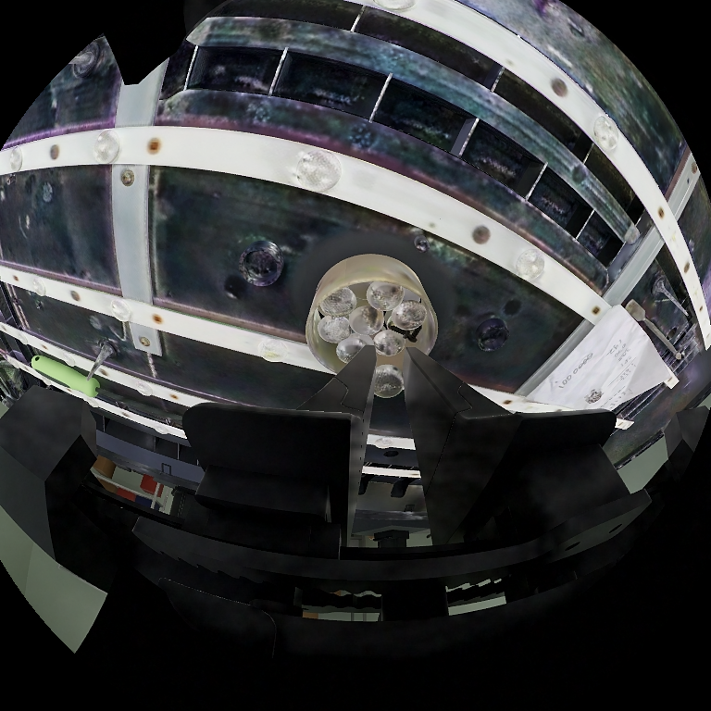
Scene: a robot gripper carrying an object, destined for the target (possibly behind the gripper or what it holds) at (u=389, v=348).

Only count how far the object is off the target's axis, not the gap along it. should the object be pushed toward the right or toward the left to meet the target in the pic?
toward the right
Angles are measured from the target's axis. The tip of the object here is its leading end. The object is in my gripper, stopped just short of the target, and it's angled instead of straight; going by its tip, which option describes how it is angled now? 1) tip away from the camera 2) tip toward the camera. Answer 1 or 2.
1
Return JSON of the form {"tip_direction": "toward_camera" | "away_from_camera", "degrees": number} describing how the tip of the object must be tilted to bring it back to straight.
{"tip_direction": "toward_camera", "degrees": 20}
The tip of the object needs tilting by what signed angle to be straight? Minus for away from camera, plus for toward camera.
+20°
